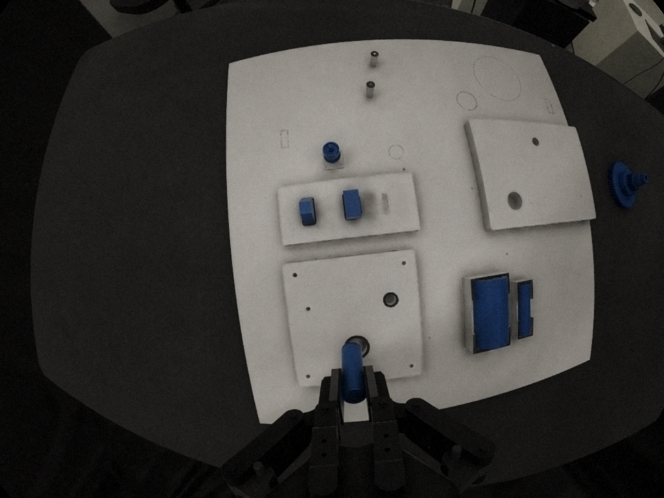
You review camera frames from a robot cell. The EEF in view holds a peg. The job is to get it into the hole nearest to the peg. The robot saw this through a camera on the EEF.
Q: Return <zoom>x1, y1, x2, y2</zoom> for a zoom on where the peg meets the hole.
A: <zoom>300, 310, 400, 410</zoom>
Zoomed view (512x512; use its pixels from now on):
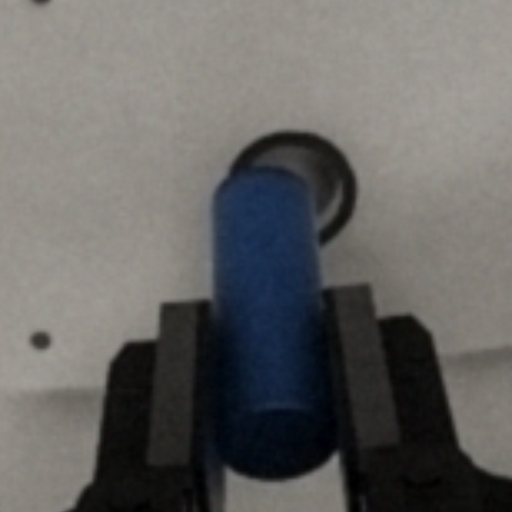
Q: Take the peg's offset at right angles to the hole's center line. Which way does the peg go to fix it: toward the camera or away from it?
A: Away from the camera, 2.9 mm.
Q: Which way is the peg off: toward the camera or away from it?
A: Toward the camera, 2.9 mm.
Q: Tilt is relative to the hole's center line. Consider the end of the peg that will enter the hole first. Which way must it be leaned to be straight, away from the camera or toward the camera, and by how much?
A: Away from the camera, 21.0°
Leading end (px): (262, 203)
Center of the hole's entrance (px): (291, 193)
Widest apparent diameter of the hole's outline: 102 px
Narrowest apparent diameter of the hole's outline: 94 px
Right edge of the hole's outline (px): (342, 190)
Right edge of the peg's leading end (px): (313, 199)
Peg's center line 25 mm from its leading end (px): (270, 313)
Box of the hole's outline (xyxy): [240, 145, 342, 240]
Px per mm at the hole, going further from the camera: 5.7
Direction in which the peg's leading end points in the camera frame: [0.01, -0.33, 0.94]
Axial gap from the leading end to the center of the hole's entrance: 12.3 mm
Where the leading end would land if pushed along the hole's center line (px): (261, 178)
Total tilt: 21.0°
